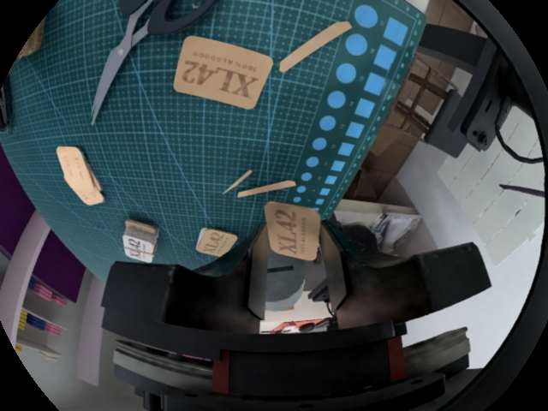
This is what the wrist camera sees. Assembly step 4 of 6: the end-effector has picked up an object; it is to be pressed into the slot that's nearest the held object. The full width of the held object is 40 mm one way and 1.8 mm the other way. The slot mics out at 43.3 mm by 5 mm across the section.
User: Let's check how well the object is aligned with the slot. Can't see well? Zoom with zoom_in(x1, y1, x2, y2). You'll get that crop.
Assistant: zoom_in(210, 160, 330, 280)
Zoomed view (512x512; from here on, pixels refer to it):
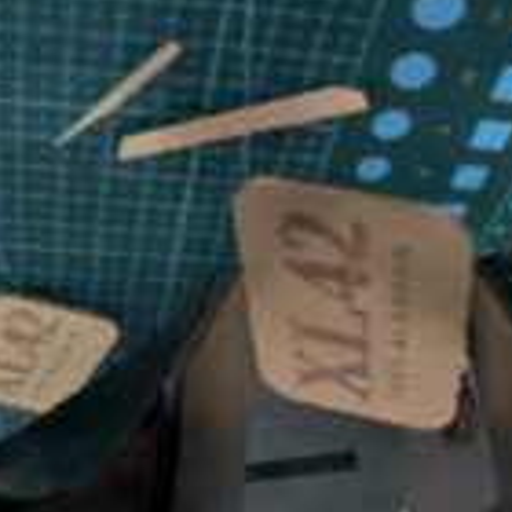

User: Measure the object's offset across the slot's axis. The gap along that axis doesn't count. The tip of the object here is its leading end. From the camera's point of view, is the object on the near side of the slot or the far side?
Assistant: The near side.

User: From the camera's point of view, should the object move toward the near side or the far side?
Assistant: Toward the far side.

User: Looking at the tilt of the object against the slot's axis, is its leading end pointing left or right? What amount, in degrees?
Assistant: 0°

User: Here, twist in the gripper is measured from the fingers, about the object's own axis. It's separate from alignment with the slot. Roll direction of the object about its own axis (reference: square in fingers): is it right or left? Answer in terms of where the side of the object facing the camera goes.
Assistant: Left

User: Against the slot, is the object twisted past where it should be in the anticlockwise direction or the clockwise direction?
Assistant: clockwise

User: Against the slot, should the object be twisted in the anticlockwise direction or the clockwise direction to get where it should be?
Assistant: anticlockwise

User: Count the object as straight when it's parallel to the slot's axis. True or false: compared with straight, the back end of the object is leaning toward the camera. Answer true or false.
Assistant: false

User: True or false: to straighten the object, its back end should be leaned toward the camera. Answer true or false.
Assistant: true

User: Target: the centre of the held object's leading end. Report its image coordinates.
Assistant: (356, 410)

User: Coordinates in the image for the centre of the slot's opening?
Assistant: (267, 470)

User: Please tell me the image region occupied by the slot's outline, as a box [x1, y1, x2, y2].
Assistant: [177, 450, 359, 489]

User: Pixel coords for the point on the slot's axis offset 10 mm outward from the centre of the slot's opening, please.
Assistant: (264, 453)

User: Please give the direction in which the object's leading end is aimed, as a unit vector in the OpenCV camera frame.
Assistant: [0.09, 0.74, 0.66]

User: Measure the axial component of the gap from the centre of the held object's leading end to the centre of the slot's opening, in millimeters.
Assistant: 34.8 mm

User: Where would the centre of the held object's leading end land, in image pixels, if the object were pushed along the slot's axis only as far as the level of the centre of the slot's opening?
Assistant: (355, 477)

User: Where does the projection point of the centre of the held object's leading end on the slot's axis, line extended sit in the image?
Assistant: (253, 403)

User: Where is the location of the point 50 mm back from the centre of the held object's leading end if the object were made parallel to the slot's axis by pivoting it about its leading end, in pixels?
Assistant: (356, 262)
